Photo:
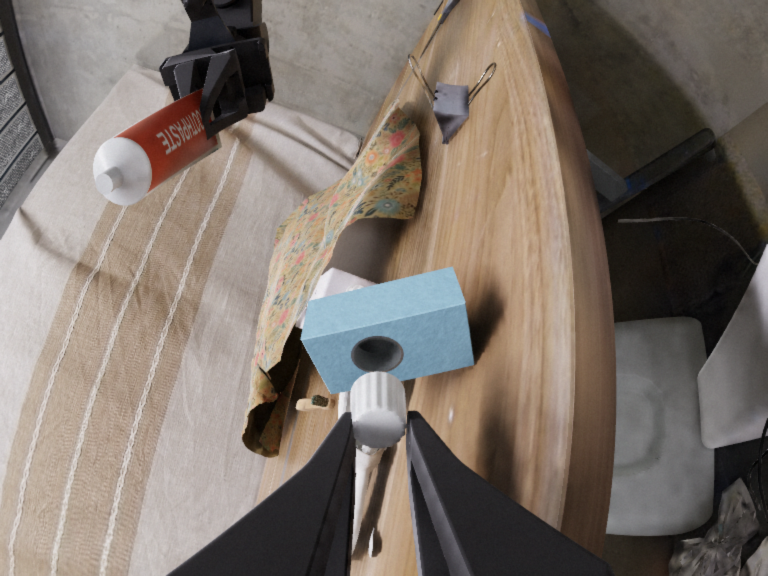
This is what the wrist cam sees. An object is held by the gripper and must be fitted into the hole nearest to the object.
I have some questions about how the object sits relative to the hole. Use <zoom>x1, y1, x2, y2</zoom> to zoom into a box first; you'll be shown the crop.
<zoom>240, 230, 520, 510</zoom>
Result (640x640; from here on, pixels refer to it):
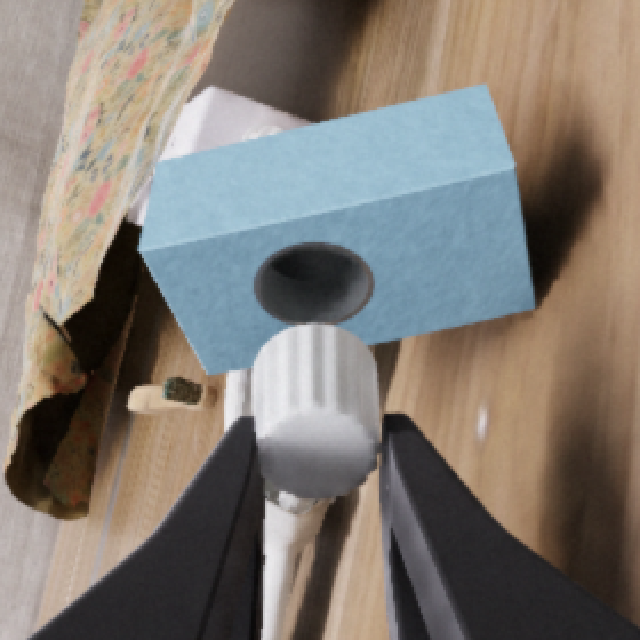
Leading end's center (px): (314, 375)
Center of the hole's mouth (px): (314, 286)
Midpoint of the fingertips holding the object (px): (321, 450)
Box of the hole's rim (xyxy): [259, 246, 368, 323]
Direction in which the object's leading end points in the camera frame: [-0.03, -0.29, 0.96]
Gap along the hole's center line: 27 mm
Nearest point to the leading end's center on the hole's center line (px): (318, 417)
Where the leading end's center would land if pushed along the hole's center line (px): (311, 243)
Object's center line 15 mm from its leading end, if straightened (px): (317, 466)
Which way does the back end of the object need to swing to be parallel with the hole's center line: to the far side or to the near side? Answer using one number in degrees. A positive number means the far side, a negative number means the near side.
+17
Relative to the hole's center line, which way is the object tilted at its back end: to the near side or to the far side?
Near side
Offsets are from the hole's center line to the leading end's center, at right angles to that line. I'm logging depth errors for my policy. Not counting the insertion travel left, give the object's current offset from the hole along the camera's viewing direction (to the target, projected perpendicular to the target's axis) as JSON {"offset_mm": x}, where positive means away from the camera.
{"offset_mm": -10}
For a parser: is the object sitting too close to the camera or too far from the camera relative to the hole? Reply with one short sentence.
It is too close to the camera.
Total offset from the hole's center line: 10 mm
